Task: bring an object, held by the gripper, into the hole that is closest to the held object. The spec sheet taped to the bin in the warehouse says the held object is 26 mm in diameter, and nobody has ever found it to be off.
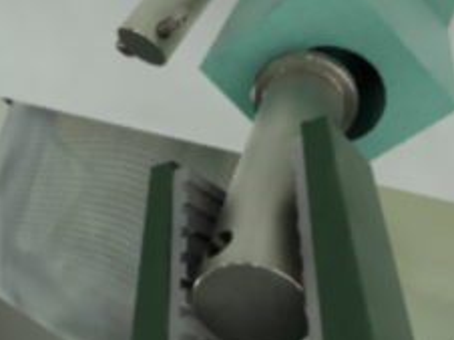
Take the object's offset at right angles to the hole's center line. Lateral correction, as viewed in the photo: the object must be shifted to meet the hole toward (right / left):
Right

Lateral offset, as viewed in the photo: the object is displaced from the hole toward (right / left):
Left

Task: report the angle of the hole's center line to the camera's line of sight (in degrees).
31

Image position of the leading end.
[305, 95]

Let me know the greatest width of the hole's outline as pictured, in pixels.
114

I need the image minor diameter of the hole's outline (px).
97

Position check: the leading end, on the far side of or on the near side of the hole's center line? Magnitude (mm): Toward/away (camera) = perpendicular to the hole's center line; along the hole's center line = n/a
0.1 mm to the near side

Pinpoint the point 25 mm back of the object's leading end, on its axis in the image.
[290, 155]

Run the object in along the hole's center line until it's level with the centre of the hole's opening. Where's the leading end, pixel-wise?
[306, 92]

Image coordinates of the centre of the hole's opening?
[328, 97]

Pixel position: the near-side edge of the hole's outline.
[339, 47]

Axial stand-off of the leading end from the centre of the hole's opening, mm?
1.9 mm

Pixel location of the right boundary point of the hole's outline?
[384, 108]
